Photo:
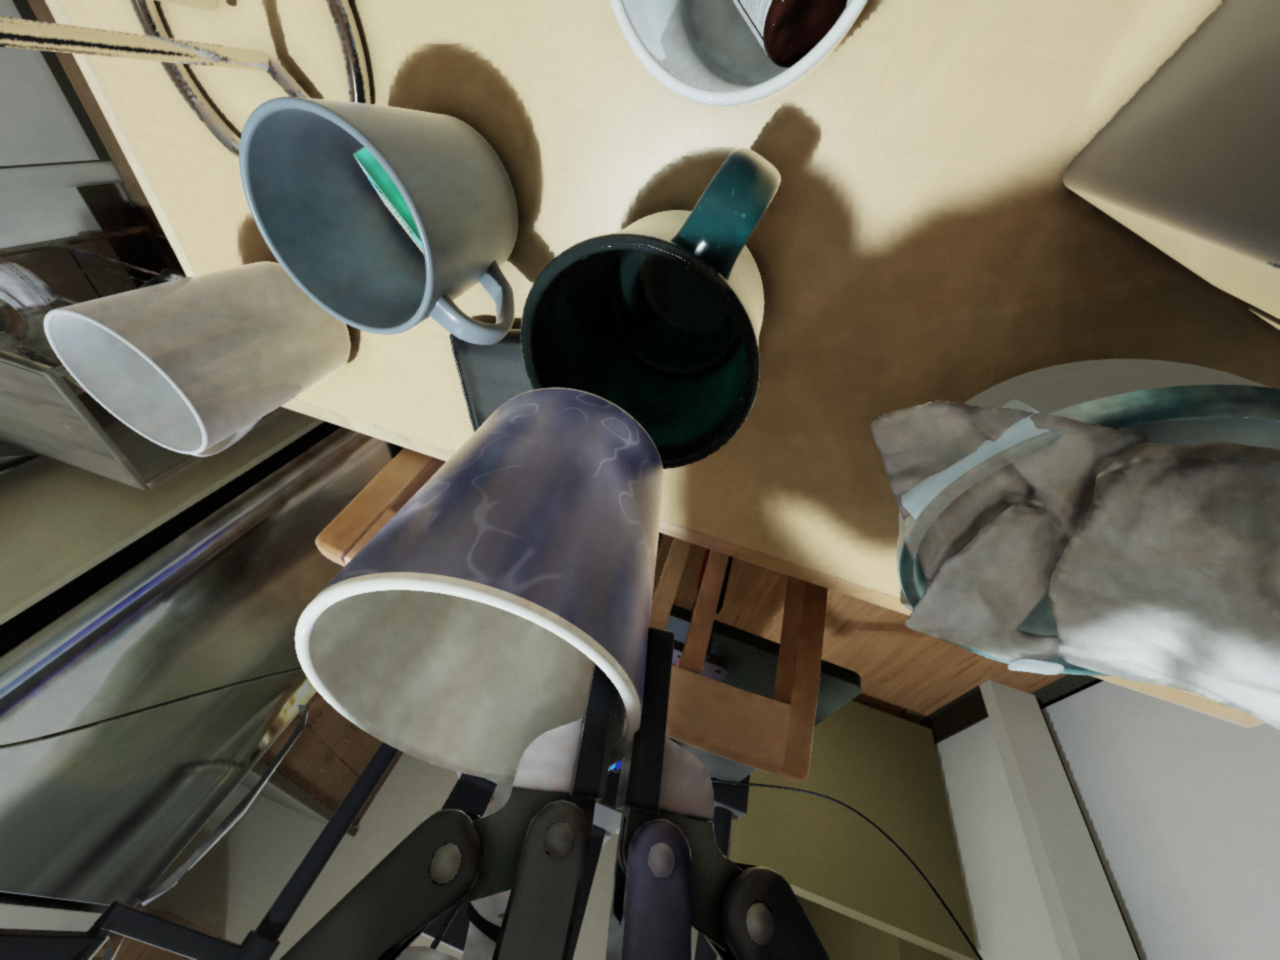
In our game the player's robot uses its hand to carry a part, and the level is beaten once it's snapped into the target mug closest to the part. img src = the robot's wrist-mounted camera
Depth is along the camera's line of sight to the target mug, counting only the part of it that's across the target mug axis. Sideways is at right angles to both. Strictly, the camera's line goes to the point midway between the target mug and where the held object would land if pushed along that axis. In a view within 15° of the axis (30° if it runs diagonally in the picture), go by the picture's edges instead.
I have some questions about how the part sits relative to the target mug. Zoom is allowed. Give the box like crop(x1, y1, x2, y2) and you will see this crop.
crop(260, 170, 990, 900)
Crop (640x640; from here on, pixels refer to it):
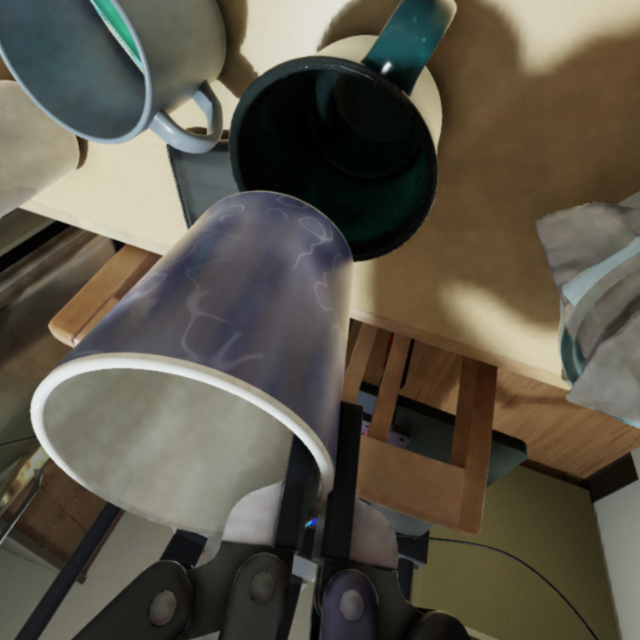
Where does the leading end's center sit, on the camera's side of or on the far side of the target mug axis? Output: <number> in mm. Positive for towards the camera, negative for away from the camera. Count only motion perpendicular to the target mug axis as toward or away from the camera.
-30.2
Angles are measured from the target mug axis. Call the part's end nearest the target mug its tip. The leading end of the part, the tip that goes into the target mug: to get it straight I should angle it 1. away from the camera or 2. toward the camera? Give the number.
2
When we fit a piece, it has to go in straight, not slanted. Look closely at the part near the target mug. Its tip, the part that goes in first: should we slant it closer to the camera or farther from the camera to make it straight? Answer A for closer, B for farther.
A
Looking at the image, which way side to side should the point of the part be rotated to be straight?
Right
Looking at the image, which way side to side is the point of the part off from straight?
Left
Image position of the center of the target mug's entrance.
[326, 177]
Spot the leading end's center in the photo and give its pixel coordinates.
[272, 268]
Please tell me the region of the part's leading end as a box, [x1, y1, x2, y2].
[192, 190, 354, 329]
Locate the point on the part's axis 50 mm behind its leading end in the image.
[236, 346]
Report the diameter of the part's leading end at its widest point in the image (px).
167 px
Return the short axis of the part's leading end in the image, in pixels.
133 px
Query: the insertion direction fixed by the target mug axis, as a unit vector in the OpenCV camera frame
[0.28, -0.62, 0.74]
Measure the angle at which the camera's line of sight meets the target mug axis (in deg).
31.0°
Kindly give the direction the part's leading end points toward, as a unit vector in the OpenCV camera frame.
[0.12, -0.55, 0.82]
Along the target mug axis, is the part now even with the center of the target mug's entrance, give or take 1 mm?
no
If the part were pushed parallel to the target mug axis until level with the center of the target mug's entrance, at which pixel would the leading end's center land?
[303, 221]
